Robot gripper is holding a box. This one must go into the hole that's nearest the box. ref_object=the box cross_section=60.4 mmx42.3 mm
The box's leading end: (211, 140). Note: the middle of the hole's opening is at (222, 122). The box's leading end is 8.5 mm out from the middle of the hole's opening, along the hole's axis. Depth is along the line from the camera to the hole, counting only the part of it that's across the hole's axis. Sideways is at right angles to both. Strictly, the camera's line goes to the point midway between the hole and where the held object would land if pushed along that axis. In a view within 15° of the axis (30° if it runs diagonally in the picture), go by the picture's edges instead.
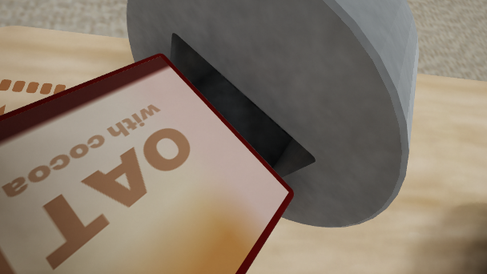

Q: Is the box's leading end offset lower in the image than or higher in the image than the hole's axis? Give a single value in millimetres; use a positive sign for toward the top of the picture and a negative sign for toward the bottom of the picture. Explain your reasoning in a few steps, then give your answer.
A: Leading end at (211, 140), hole at (222, 122)
Gap along the axis ≈ 8.5 mm
Pushed straight in, it lands at (225, 126)
Its miss has a component of 4.5 px toward the bottom of the picture
Scale that way ≈ 2.44 px/mm
Offset = 4.5 / 2.44 = 1.8 mm
Answer: -1.8
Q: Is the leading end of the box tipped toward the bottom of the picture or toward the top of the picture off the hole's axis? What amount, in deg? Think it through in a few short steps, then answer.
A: Leading end at (211, 140)
30 mm back along its center line: (136, 202)
If it were straight, that would be at (140, 207)
The difference has a component of 6.9 px toward the top of the picture
At about 3.41 px/mm, that's 6.9 / 3.41 = 2.0 mm
Its back end leans asin(2.0 / 30) = 4° that way, so its leading end points toward the bottom of the picture
Answer: down, 4 degrees
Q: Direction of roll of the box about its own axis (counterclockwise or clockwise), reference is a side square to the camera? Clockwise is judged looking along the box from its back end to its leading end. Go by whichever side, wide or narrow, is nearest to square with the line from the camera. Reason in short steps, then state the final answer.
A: Across its leading end, its midline runs from (161, 86) to (266, 201)
Square to the camera, that would run from (162, 80) to (261, 202)
So it's rolled about 9° counterclockwise
Answer: counterclockwise
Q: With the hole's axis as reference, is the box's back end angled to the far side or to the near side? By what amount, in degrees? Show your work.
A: If it were straight, the box would be seen about 66° from end-on
It's seen about 68° from end-on
Its back end leans 68 - 66 = 2° to the far side, so its leading end points to the near side
Answer: far side, 2 degrees
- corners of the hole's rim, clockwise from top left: (172, 30), (318, 160), (258, 188), (166, 100)
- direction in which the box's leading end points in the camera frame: [0.63, -0.49, 0.60]
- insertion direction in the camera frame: [0.58, -0.53, 0.62]
